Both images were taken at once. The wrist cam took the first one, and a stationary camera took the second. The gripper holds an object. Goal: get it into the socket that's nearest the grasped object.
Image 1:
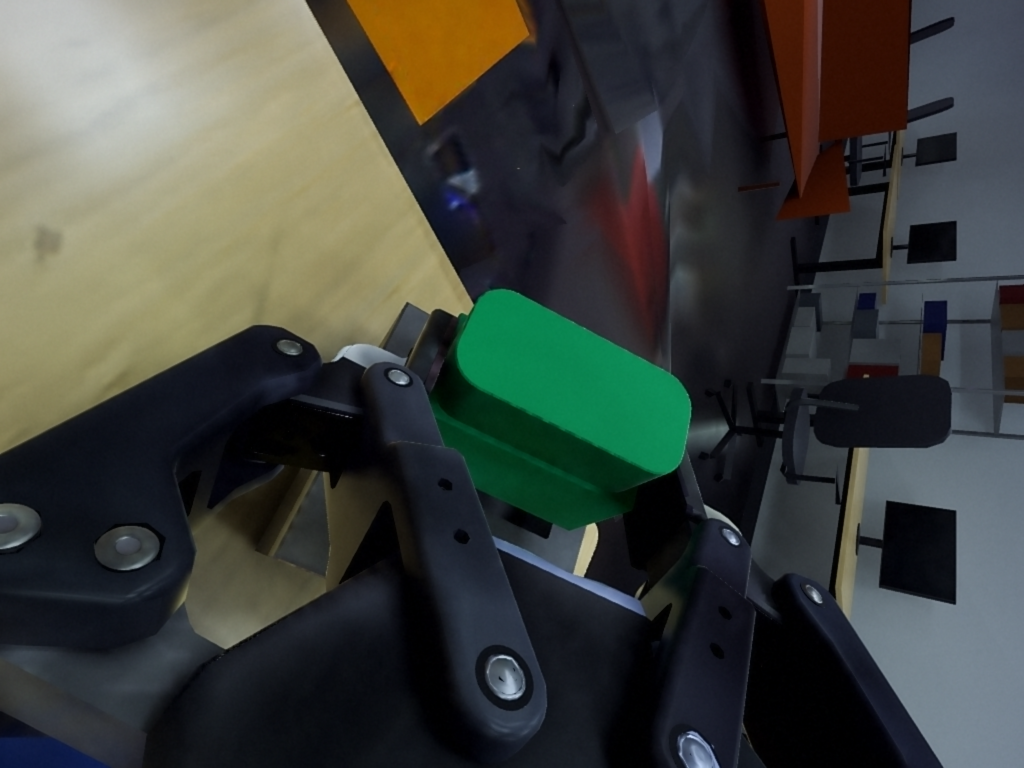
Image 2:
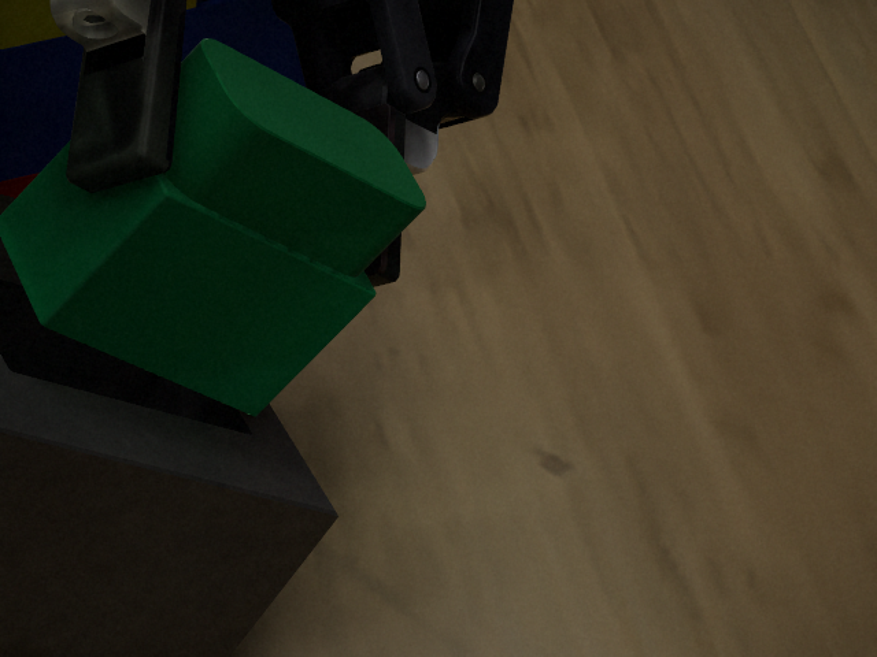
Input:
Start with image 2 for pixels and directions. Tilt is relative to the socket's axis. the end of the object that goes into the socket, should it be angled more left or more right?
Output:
right
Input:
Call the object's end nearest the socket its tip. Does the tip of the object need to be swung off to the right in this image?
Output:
Yes.
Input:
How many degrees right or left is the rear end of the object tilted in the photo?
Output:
7° right.
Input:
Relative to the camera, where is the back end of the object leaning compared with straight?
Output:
Away from the camera
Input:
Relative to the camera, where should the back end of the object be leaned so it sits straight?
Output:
Toward the camera
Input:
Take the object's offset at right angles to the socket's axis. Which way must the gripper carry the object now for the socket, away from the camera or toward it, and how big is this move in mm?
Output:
Away from the camera, 2.3 mm.
